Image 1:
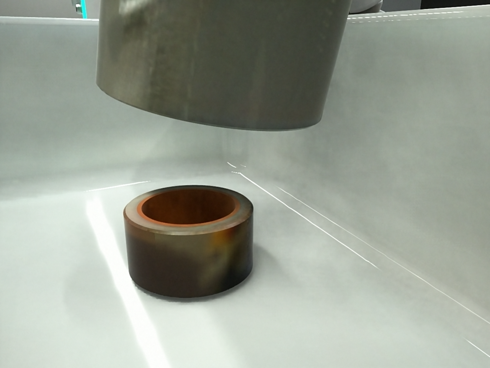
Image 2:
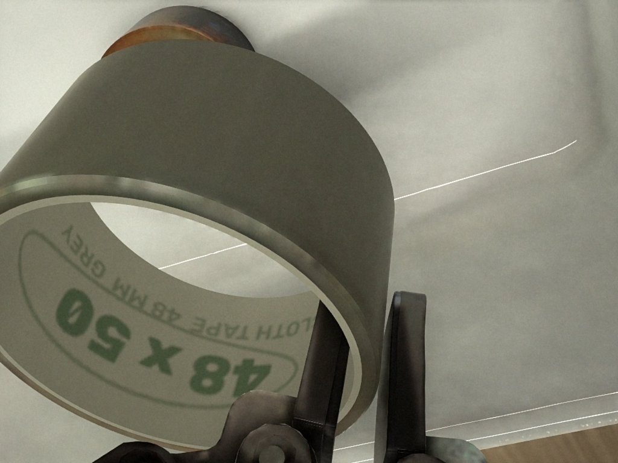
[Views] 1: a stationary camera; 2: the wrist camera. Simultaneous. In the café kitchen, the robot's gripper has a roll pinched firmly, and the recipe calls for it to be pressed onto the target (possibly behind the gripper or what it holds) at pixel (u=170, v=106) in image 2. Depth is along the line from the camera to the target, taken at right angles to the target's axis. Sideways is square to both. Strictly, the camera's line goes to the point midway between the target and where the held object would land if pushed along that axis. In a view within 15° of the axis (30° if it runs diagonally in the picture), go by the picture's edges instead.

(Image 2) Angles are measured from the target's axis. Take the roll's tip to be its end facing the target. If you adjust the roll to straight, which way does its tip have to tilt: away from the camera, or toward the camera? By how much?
Away from the camera, 11 degrees
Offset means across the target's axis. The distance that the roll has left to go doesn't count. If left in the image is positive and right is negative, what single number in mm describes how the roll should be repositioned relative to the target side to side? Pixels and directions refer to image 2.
+24 mm
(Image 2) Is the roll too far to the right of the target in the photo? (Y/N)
Y
